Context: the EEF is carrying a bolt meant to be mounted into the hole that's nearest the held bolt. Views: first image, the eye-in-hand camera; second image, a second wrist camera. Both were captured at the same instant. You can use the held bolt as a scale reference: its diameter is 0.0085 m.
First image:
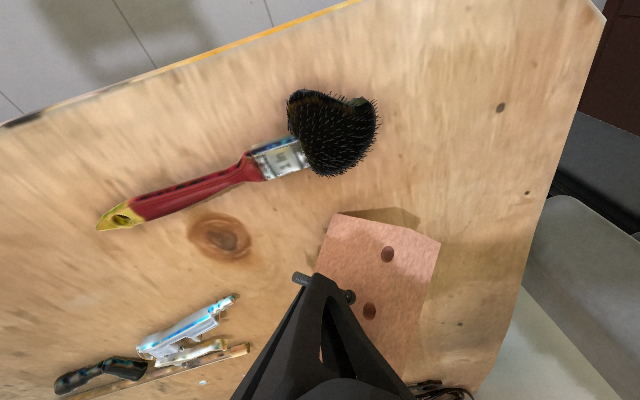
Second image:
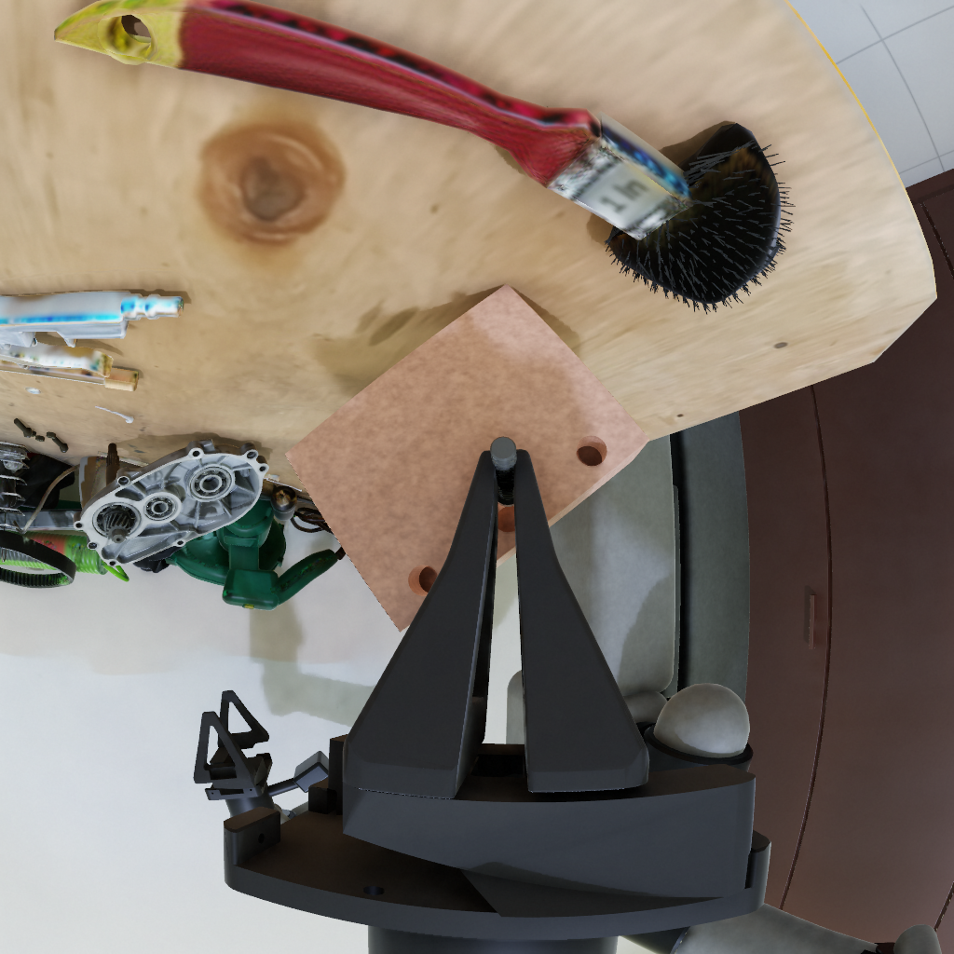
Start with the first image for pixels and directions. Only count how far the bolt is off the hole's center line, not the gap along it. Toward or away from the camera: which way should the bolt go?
Toward the camera
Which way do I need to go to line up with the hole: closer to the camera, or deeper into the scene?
Closer to the camera.
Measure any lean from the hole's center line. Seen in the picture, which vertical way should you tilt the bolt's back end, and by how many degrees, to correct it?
Down, 6°
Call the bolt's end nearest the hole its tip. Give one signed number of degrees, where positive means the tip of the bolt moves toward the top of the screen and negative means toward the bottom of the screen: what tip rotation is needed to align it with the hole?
6
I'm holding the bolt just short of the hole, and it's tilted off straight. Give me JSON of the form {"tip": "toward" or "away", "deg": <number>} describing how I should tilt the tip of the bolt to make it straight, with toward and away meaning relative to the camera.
{"tip": "away", "deg": 2}
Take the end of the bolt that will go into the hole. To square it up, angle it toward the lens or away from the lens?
Away from the lens
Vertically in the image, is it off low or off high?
High
